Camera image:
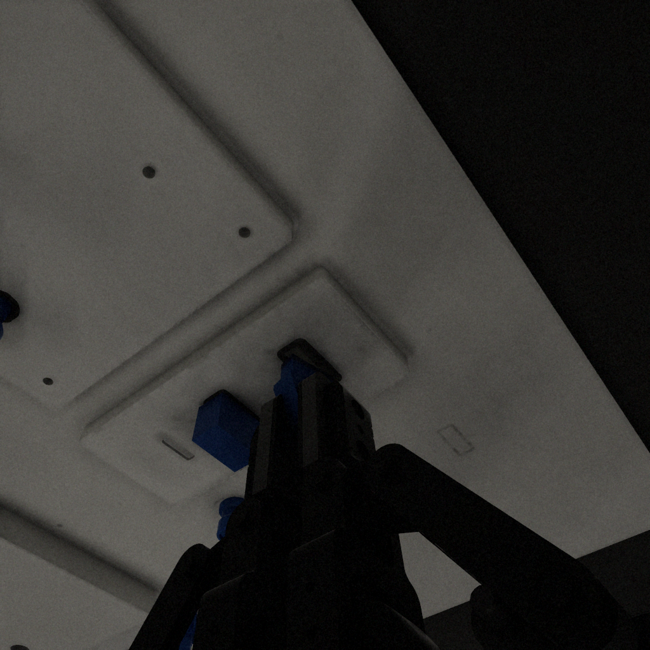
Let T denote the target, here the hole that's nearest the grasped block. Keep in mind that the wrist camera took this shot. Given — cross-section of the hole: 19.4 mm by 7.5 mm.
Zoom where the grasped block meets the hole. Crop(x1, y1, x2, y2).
crop(260, 330, 360, 430)
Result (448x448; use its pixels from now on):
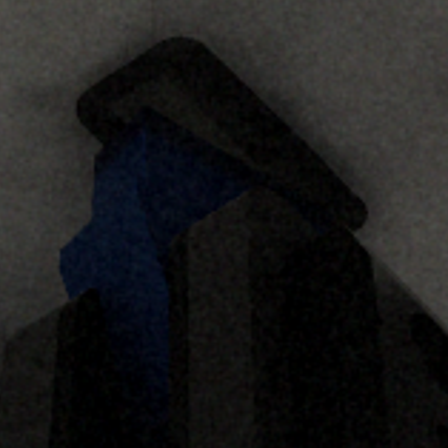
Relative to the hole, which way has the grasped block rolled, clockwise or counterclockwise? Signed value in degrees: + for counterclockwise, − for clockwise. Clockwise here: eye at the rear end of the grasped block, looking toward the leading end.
14
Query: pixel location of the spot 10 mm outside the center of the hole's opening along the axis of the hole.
[225, 251]
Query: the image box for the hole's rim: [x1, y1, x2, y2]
[104, 59, 341, 259]
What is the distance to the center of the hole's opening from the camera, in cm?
19.8 cm
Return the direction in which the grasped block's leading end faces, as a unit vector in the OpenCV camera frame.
[-0.03, -0.59, 0.80]
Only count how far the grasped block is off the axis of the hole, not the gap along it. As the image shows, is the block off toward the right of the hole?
No
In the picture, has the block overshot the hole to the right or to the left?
It has overshot to the left.
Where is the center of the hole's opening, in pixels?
[224, 162]
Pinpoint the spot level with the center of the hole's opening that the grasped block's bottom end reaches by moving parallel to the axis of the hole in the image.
[214, 182]
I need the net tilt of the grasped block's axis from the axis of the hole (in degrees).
1°
